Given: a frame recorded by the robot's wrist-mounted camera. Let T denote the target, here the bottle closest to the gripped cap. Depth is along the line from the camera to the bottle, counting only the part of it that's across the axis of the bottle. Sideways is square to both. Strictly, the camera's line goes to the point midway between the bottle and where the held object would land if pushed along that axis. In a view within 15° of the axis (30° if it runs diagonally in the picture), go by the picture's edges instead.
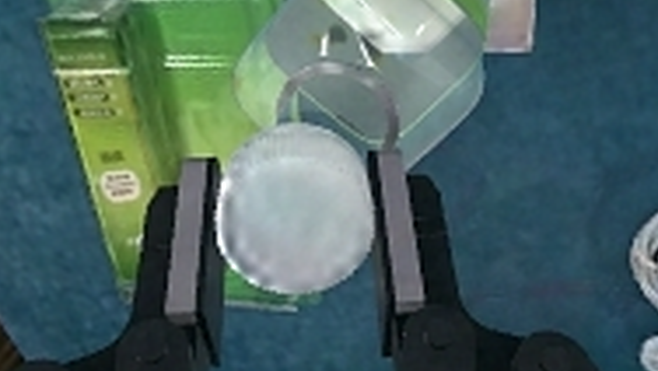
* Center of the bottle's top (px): (336, 121)
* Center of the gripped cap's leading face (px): (295, 190)
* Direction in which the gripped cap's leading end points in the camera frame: [-0.05, -0.44, 0.90]
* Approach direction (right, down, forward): [0.20, -0.52, 0.83]
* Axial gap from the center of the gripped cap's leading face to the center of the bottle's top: 32 mm
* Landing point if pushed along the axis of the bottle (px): (327, 122)
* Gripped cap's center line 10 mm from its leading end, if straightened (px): (283, 216)

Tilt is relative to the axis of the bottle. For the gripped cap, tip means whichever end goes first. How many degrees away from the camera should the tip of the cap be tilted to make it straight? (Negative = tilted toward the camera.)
-11°

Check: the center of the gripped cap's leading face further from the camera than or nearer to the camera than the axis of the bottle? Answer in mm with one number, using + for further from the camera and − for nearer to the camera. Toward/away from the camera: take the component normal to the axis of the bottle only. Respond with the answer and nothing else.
1

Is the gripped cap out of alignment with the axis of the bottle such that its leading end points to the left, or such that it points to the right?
Left
